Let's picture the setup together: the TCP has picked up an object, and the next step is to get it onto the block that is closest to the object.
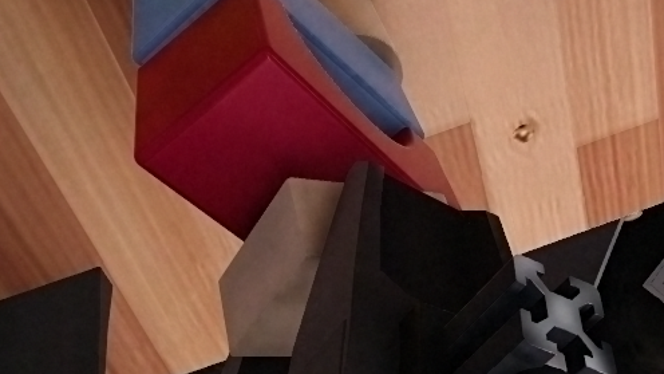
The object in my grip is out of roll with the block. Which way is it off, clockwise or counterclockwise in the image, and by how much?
Counterclockwise, by 27°.
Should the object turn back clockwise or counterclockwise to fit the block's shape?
clockwise
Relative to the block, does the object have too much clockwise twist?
No.
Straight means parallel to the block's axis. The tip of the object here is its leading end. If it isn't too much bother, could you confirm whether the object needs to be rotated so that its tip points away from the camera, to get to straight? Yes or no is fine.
Yes
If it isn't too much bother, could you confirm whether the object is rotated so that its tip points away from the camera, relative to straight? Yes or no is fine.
No
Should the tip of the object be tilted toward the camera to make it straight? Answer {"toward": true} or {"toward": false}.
{"toward": false}
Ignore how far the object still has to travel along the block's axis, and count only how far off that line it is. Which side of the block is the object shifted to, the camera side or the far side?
The far side, 2 mm.
